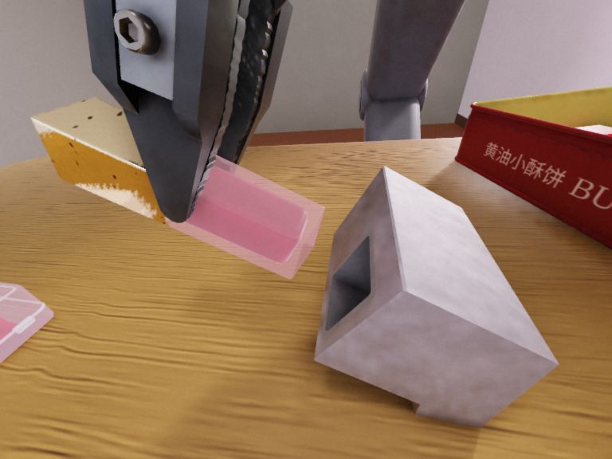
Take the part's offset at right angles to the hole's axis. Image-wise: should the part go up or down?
Down
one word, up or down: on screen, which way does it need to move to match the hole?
down
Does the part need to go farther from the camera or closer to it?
Closer to the camera, by 6.9 mm.
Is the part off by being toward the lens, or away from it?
Away from the lens, 6.9 mm.
